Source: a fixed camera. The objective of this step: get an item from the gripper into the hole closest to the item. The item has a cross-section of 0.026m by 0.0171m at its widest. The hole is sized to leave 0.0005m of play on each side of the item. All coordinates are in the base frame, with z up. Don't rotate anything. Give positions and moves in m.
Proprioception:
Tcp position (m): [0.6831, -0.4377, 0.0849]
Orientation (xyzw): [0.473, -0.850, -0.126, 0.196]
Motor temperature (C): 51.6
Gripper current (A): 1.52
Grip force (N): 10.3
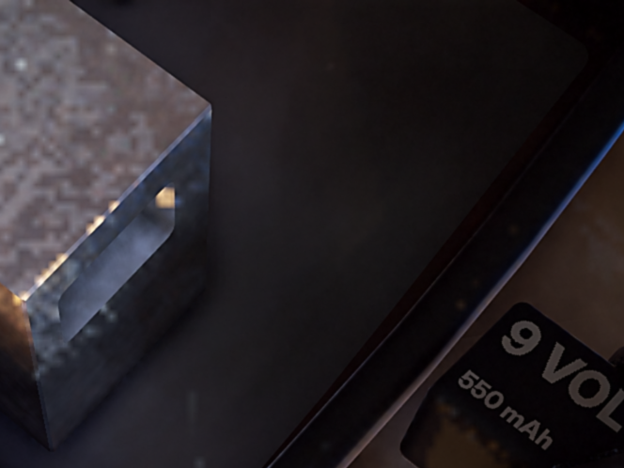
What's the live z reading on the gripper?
0.0849 m
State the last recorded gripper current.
1.52 A
